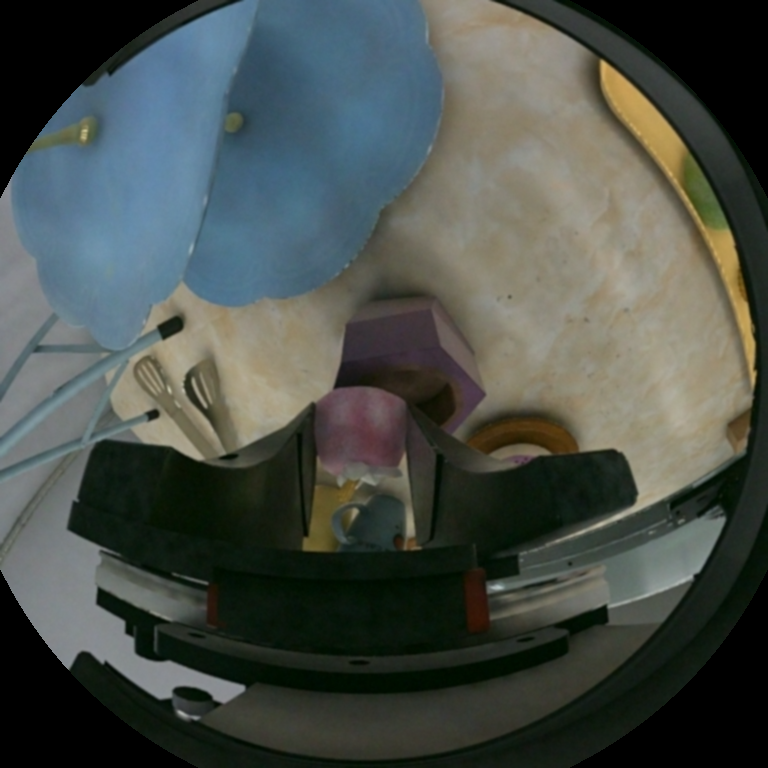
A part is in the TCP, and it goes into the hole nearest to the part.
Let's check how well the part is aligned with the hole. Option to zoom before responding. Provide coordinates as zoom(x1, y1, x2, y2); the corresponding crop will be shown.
zoom(220, 300, 500, 580)
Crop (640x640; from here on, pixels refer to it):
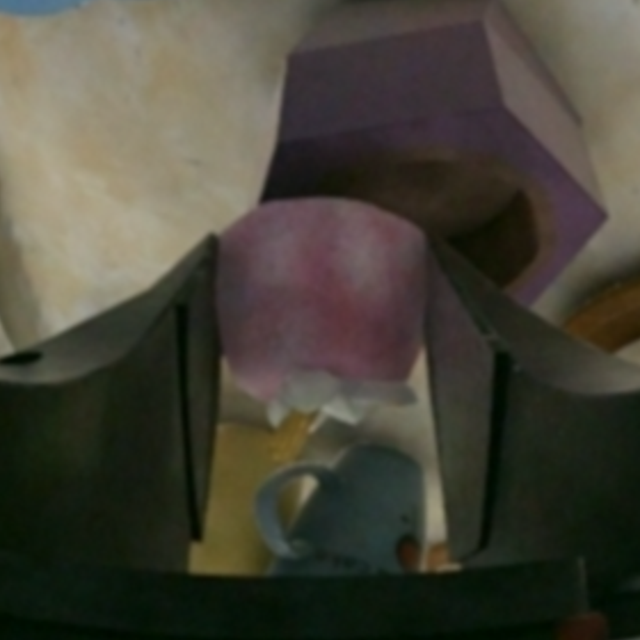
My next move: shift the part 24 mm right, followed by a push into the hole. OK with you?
No. Swing the part's tail end 6° to the near side, pivoting on its leading end. Then make that move, and slide it straight in.
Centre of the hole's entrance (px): (420, 248)
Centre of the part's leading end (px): (322, 260)
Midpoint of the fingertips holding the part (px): (321, 228)
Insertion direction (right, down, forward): [-0.02, -0.74, 0.67]
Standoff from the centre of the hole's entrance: 4 mm
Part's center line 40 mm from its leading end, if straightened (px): (317, 414)
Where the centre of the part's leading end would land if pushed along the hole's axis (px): (323, 247)
